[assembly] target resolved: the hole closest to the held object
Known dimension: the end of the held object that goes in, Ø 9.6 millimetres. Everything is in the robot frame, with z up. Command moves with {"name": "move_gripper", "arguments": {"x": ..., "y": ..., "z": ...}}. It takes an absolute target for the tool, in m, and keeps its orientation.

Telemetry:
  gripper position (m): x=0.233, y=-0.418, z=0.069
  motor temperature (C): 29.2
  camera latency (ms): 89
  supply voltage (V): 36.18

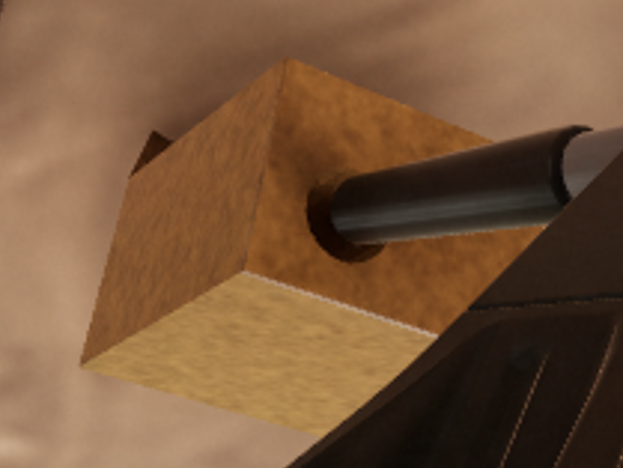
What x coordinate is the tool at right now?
0.233 m
